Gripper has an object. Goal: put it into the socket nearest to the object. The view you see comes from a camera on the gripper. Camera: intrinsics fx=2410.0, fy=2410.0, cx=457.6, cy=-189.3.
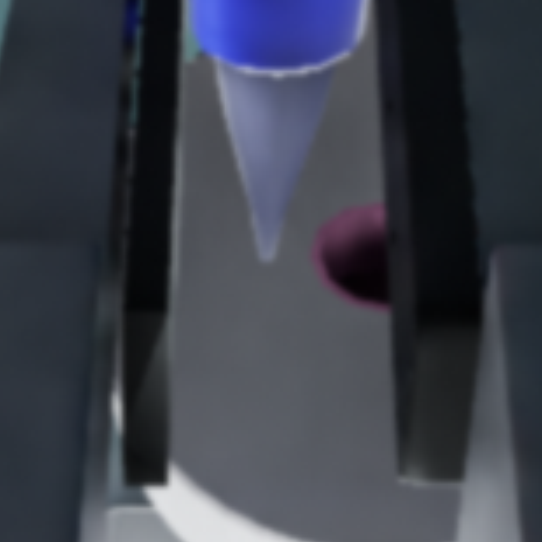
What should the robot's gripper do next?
Tilt the object's rear end 15 degrees closer to the camera, pivoting on its leading end. Move the object 9.0 mm right and 7.5 mm farther from the camera. Then guide it straight in.
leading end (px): (266, 259)
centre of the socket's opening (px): (386, 257)
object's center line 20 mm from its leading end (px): (275, 90)
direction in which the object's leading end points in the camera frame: [-0.09, 0.68, 0.72]
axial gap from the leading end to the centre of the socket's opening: 20.9 mm
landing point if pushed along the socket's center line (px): (268, 344)
